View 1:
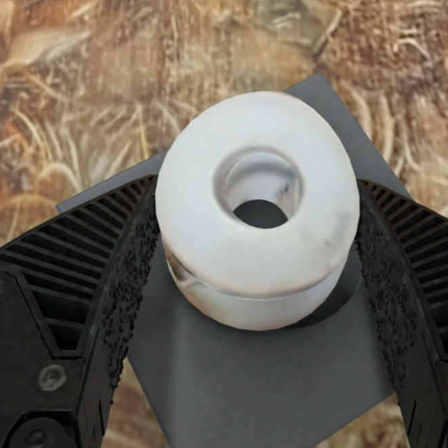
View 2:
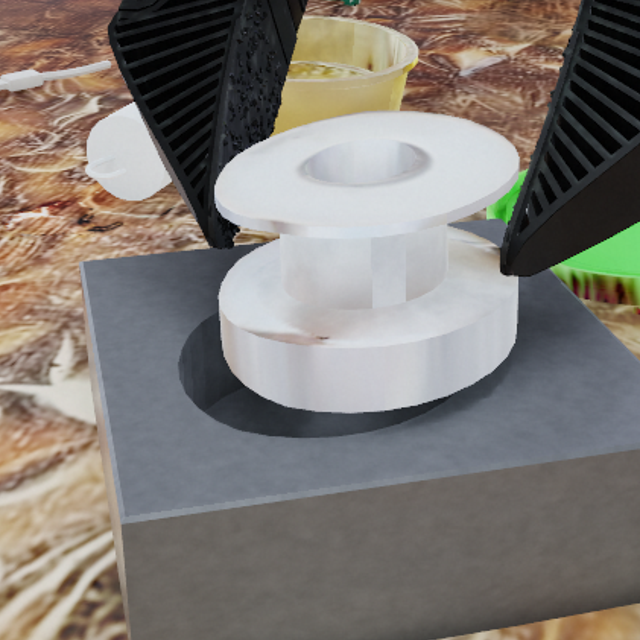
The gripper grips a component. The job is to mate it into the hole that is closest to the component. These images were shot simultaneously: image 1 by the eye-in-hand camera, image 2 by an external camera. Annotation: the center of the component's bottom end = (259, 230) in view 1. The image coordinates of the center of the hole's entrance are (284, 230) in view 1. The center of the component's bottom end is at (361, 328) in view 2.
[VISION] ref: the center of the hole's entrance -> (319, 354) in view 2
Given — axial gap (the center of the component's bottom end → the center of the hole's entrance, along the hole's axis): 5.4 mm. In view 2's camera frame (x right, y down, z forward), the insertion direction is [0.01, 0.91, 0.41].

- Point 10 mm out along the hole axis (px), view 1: (286, 219)
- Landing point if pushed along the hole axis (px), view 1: (259, 236)
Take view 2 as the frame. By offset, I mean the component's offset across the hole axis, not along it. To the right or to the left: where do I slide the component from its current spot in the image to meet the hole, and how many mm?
To the left, 7 mm
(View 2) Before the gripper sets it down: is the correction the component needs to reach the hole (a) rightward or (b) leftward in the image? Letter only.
b
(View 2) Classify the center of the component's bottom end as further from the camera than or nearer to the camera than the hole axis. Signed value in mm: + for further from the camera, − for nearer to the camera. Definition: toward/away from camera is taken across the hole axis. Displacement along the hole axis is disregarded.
0
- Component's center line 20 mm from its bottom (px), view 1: (262, 203)
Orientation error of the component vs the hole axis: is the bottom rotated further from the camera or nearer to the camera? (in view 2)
Further
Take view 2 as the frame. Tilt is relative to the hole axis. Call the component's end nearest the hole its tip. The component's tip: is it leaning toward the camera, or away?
away
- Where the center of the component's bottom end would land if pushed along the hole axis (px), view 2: (361, 355)
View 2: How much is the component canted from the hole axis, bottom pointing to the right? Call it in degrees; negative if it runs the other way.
2
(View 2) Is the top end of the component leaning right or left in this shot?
Left.
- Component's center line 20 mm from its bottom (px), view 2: (359, 223)
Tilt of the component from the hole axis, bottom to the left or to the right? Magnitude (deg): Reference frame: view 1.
1 deg left
